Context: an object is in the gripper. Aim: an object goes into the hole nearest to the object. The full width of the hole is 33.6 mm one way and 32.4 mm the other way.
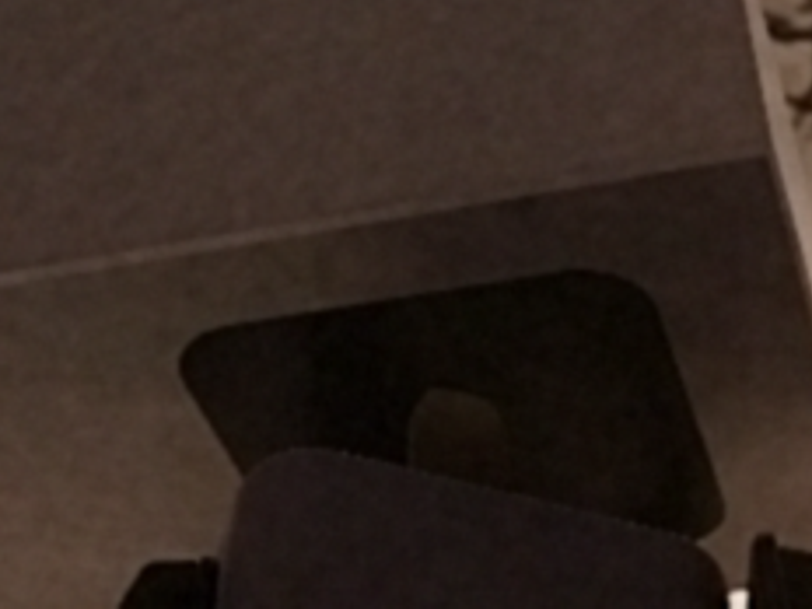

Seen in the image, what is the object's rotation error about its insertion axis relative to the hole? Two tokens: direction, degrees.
clockwise 32
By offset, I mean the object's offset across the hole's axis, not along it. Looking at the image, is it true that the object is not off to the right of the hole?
Yes
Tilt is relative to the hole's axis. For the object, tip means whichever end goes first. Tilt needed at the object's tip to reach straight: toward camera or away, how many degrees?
Toward, 18°
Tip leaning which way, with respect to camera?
Away from the camera.
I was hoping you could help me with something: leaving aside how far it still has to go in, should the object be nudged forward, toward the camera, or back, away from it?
back
